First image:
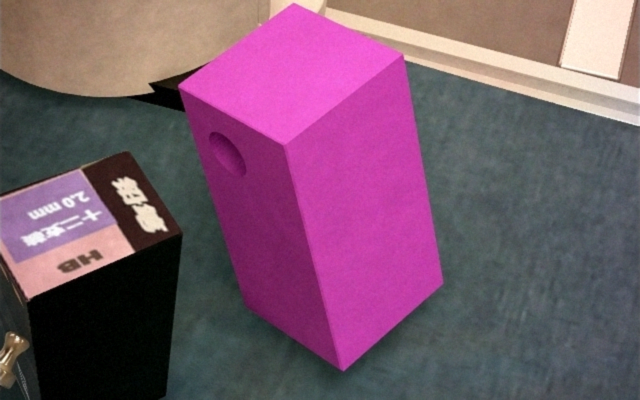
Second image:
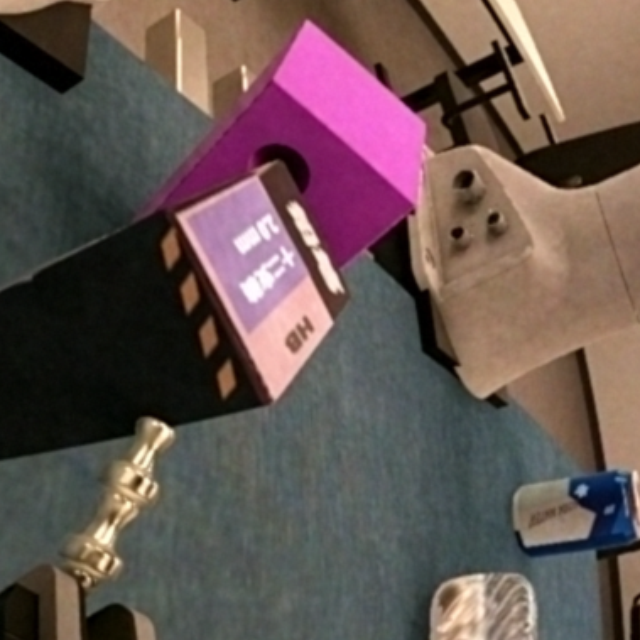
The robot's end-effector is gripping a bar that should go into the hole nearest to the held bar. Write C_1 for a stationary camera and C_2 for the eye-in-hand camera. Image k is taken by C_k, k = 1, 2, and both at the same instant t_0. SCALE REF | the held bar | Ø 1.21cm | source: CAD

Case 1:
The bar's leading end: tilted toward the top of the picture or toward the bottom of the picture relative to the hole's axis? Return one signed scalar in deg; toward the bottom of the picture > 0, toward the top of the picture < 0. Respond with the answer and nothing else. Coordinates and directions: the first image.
-20
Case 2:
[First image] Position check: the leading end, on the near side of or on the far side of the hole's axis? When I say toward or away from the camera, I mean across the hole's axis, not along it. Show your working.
The first image: leading end at [21, 335], hole at [227, 154]
The second image: leading end at [159, 422], hole at [278, 173]
Let g be the gap along the axis, d the offset away from the first image's camera, and s the offset downward in the first image
s ≈ 6.0 mm
In the first image it looks 84.1 mm out along the axis: 0.92 g + 0.4 d = 84.1
In the second image it looks 0.0 mm across the axis (right is positive): -0.9 d + 0.44 s = 0.0
Solving: g = 90.1 mm, d = 2.9 mm
Answer: Far side
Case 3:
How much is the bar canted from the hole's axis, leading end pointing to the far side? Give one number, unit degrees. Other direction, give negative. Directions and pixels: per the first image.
-10
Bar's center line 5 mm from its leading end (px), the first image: [11, 349]
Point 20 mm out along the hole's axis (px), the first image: [182, 188]
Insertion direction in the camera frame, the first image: [0.70, -0.57, 0.43]
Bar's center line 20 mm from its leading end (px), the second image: [112, 514]
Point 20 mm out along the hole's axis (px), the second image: [262, 209]
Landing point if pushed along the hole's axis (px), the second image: [270, 191]
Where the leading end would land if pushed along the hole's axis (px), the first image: [235, 171]
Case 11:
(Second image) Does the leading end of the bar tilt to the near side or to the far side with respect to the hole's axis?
Near side
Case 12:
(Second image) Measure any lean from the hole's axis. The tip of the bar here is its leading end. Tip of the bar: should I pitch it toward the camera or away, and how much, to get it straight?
Away, 22°
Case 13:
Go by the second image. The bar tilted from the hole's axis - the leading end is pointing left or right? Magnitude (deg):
0 degrees
